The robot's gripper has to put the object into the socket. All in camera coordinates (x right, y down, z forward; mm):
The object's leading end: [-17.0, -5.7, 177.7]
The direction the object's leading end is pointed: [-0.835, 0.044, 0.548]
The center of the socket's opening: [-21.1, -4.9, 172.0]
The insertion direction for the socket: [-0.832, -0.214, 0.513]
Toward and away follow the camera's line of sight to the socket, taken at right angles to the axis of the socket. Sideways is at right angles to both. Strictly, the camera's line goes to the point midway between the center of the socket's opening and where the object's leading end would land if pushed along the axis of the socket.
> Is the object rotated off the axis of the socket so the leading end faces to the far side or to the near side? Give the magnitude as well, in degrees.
Far side, 4°
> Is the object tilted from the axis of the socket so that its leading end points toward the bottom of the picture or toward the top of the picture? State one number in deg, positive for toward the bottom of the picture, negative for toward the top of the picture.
15
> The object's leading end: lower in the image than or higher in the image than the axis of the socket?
Higher
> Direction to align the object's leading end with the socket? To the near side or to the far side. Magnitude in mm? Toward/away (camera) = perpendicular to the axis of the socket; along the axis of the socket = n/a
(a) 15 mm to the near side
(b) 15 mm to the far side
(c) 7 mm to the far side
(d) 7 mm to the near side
d
